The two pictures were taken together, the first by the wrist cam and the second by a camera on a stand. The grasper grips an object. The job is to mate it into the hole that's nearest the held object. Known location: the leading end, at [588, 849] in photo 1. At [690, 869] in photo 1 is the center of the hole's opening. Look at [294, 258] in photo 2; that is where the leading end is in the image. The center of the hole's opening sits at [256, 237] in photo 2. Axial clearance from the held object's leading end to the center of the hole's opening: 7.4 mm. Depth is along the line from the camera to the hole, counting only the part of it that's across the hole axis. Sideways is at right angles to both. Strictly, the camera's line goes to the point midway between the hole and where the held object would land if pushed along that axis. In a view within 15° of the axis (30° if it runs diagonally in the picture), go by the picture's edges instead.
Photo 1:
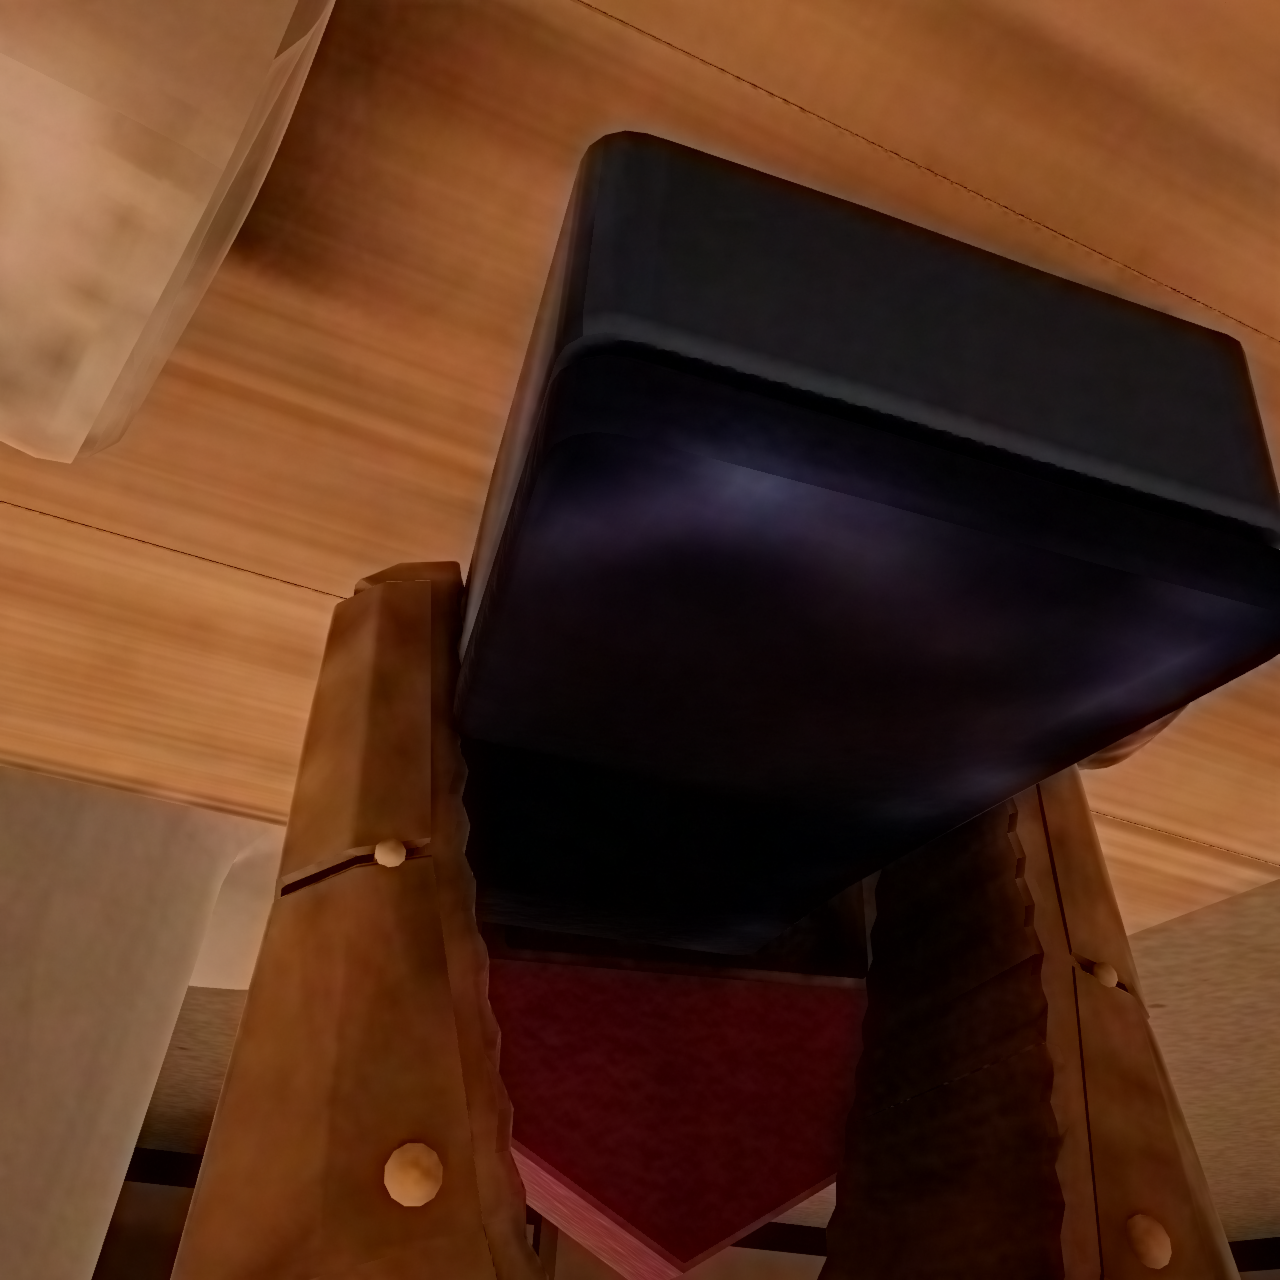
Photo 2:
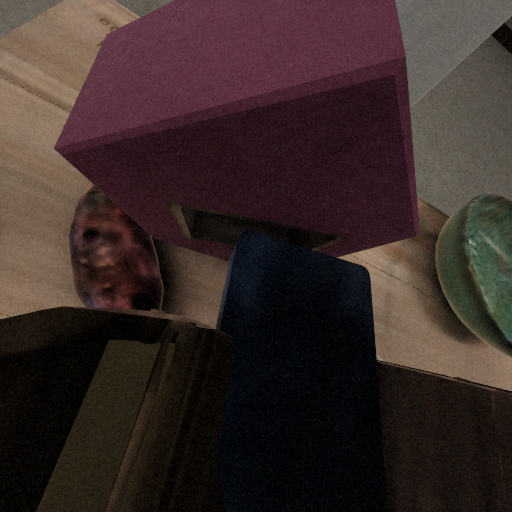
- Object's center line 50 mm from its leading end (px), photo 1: [677, 740]
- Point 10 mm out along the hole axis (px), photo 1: [701, 846]
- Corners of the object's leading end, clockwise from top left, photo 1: [433, 741], [747, 793], [743, 958], [405, 913]
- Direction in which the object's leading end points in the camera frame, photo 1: [-0.27, 0.44, 0.86]
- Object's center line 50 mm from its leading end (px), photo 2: [280, 381]
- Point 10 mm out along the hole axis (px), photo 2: [255, 258]
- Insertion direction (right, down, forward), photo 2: [0.09, -0.97, 0.23]
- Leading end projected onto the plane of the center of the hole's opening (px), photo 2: [294, 243]
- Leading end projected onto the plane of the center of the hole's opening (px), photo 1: [583, 866]
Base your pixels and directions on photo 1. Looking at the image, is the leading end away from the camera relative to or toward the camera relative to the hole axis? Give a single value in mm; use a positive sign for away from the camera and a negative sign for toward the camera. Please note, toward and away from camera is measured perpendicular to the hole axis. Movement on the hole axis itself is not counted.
-7
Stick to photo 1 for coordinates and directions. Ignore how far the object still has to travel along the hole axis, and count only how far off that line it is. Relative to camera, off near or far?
Near
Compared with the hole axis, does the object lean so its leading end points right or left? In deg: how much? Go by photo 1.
Left, 9°
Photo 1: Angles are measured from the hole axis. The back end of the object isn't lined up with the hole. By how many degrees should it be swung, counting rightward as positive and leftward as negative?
-9°
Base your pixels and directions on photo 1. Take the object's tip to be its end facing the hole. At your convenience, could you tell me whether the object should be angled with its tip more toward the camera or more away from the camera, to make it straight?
Toward
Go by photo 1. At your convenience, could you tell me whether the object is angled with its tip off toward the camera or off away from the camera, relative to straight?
Away
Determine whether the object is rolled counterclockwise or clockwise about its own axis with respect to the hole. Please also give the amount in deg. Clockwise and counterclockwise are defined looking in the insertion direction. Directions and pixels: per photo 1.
0°
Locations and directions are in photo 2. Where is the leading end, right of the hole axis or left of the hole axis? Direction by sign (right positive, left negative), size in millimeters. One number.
18
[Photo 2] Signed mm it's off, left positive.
-18 mm
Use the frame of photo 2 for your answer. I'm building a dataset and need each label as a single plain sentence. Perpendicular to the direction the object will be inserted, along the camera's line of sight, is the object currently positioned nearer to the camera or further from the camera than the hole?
It is positioned further from the camera.
